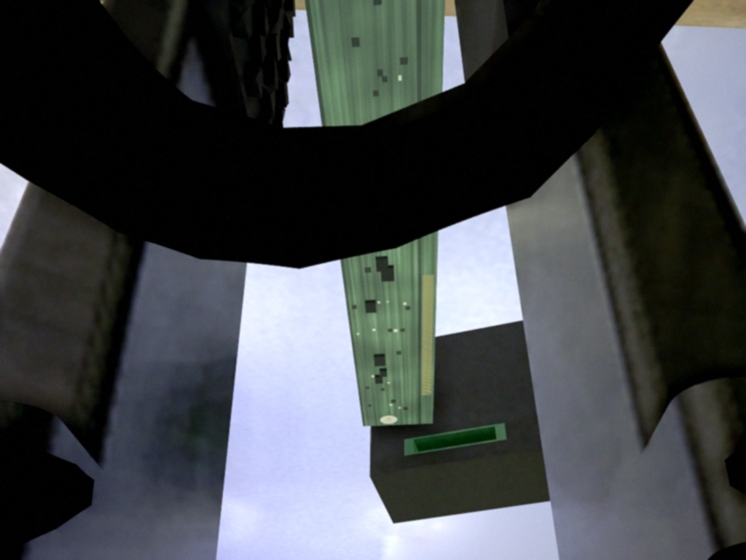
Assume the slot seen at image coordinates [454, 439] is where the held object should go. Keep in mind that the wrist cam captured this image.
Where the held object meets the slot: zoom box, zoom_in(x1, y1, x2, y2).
zoom_in(260, 190, 560, 490)
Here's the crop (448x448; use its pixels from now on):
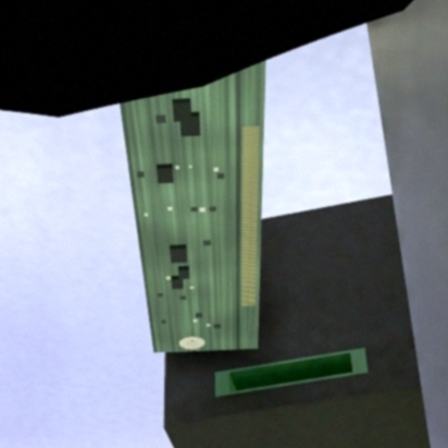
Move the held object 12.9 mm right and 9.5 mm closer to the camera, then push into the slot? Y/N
No. Swing the held object's back end 9 degrees left and 15 degrees farther from the camera, pivoting on its leading end. Then make that move, and guide it straight in.
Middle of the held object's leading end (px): (205, 348)
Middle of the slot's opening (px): (289, 372)
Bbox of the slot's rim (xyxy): [228, 352, 353, 392]
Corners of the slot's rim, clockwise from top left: (228, 372), (350, 352), (353, 372), (229, 392)
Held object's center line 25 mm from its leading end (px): (202, 283)
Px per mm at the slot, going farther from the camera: 4.5
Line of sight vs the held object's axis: 26 degrees
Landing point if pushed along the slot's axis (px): (210, 359)
